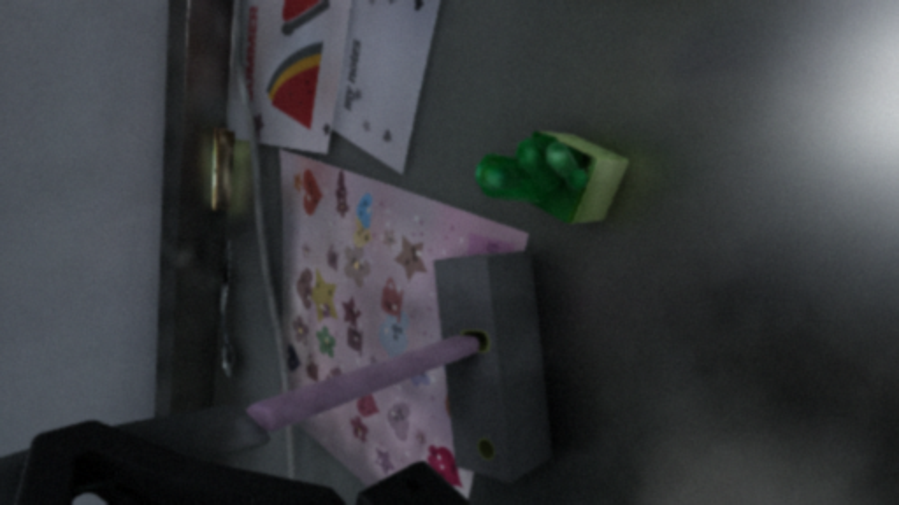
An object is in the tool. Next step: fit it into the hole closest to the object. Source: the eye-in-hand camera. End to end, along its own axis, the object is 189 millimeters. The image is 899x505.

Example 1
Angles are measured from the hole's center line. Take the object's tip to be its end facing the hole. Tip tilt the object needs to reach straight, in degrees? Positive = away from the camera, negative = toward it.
-5°
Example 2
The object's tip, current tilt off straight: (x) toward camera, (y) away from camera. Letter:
y
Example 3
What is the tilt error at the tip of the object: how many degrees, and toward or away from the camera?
5° away from the camera
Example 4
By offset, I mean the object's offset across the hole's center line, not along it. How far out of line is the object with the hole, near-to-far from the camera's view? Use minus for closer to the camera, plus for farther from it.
+1.9 mm
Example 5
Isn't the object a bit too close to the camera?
No
